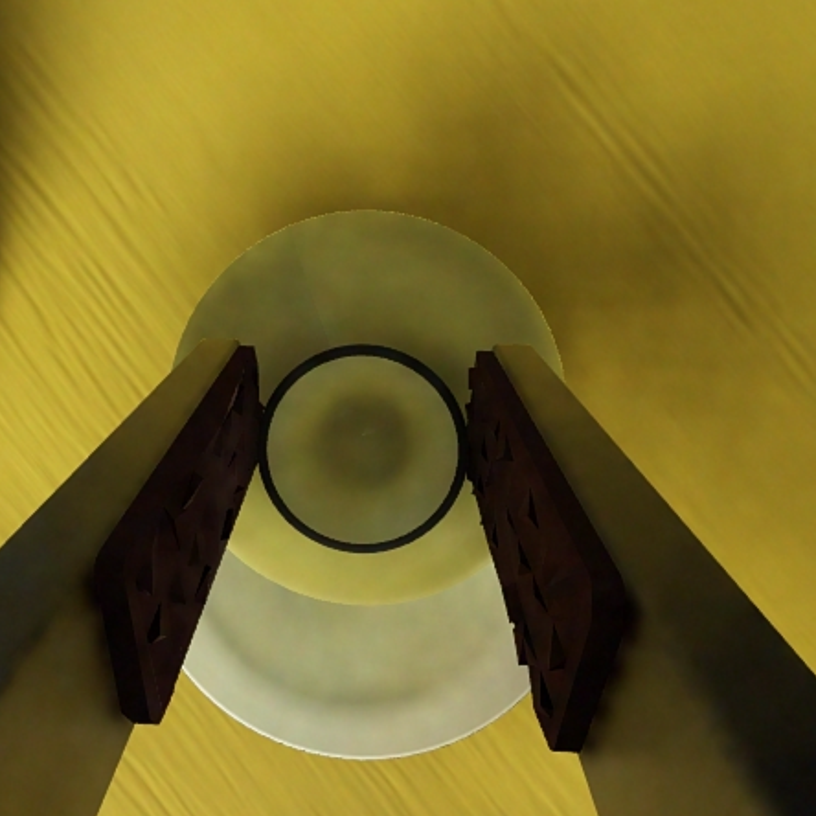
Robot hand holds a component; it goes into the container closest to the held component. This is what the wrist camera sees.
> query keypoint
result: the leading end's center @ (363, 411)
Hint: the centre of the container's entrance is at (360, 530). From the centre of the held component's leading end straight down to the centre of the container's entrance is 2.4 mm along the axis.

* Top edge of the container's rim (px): (360, 307)
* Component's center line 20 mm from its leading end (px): (362, 433)
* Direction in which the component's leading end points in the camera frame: [0.05, -0.07, 1.00]
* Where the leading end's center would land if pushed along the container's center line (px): (363, 410)

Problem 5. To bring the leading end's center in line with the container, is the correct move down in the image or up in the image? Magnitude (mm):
23 mm down

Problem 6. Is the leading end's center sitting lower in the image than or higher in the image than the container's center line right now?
Higher

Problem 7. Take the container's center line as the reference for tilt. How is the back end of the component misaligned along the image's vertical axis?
Tilted down

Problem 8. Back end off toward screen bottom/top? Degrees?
Toward screen bottom, 4°

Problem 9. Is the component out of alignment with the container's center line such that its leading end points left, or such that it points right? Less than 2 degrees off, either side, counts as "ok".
ok
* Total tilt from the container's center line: 4 degrees
